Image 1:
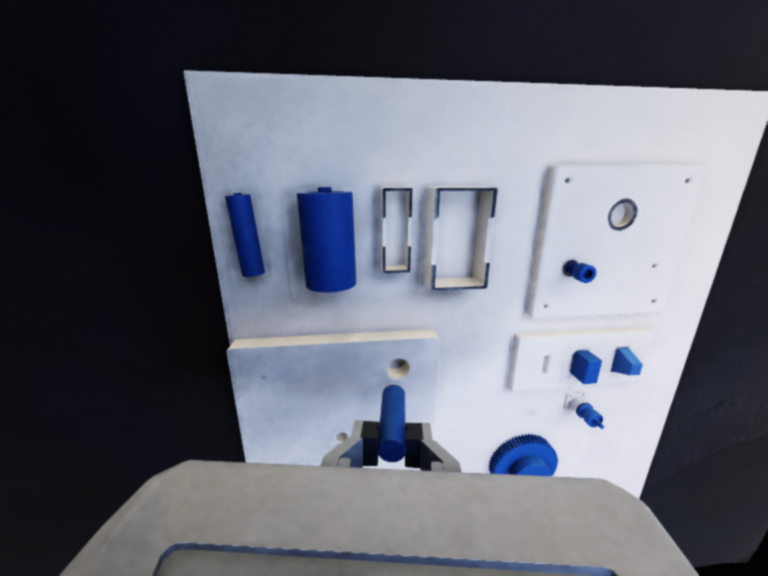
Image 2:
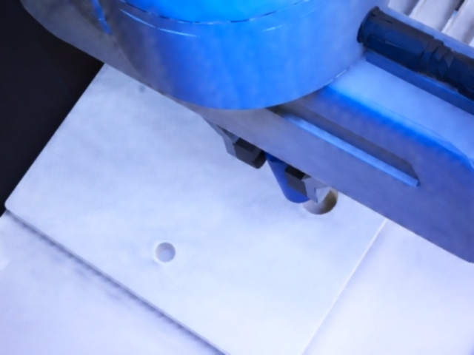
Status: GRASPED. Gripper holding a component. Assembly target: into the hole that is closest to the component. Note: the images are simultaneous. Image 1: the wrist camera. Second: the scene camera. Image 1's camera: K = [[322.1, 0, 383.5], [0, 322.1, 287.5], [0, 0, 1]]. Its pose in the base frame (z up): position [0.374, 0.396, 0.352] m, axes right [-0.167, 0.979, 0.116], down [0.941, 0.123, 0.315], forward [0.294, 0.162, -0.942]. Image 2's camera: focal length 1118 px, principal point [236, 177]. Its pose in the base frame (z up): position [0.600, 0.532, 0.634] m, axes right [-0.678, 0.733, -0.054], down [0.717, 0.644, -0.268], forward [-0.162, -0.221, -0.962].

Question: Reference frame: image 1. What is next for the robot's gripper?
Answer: Tilt the component's tail end 10 degrees right, pivoting on its leading end. Move the component 7.4 mm right and 4.1 mm closer to the camera. Then push it straight in.
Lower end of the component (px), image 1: [393, 394]
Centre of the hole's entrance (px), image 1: [398, 368]
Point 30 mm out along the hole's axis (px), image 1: [405, 394]
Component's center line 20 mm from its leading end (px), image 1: [393, 414]
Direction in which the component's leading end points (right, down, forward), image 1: [0.05, -0.33, 0.94]
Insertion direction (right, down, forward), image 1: [-0.12, -0.32, 0.94]
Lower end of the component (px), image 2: [299, 186]
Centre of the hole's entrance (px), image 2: [318, 195]
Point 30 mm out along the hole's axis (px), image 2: [319, 178]
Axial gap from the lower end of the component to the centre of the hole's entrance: 21.6 mm
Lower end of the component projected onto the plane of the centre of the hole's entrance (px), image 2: [299, 198]
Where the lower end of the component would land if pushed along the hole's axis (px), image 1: [389, 375]
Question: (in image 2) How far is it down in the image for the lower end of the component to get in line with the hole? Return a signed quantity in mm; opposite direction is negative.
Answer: -1.3
